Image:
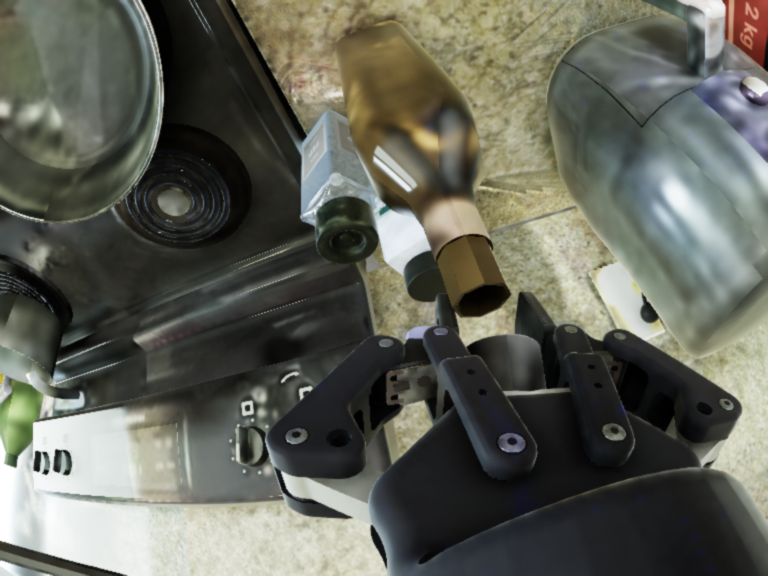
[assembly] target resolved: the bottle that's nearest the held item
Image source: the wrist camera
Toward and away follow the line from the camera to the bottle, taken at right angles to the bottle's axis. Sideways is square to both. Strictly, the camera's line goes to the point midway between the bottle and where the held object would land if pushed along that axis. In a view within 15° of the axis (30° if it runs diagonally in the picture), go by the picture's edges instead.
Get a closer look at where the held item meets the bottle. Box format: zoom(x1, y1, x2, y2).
zoom(420, 210, 600, 390)
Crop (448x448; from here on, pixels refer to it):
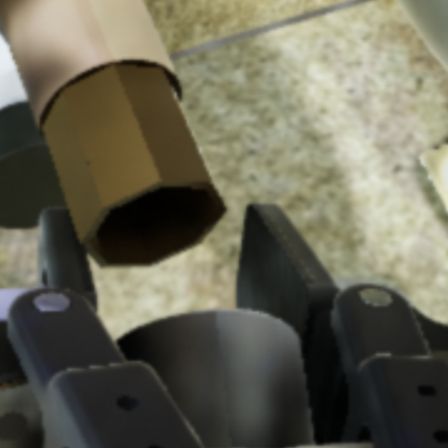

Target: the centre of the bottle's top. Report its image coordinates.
(155, 227)

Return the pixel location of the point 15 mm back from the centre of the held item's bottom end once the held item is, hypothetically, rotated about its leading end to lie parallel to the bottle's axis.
(229, 439)

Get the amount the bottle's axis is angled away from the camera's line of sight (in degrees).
60.0°

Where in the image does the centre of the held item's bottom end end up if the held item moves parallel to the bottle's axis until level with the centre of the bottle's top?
(155, 227)

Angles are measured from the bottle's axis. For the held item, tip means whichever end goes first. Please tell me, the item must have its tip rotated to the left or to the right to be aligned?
To the left.

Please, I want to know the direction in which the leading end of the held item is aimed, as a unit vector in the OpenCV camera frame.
[0.04, -0.83, 0.56]

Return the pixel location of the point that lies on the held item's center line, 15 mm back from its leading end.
(208, 443)

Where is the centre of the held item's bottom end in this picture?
(199, 350)

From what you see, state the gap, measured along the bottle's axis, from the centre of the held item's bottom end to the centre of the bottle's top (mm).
23.1 mm

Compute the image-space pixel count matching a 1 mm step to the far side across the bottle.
3.0

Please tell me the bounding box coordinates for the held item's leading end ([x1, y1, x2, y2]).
[100, 304, 298, 388]

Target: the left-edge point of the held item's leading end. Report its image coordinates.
(101, 366)
